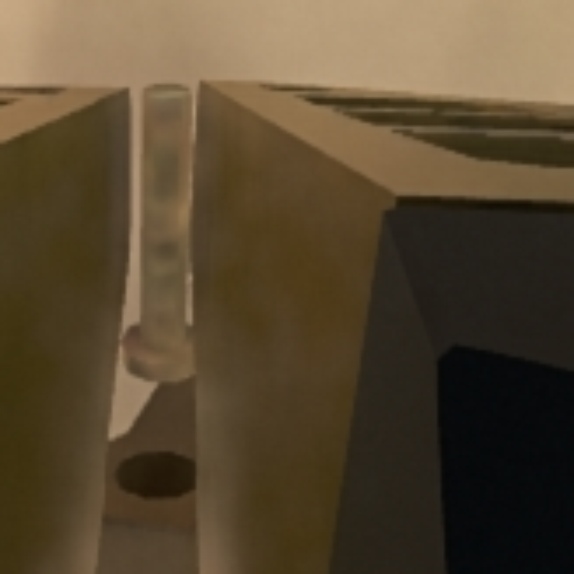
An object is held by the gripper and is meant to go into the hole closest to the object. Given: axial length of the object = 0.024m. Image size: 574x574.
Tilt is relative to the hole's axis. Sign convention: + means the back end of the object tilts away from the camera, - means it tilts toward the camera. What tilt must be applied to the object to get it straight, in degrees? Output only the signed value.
+8
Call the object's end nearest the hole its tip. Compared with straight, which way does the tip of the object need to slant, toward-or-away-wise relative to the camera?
Toward the camera
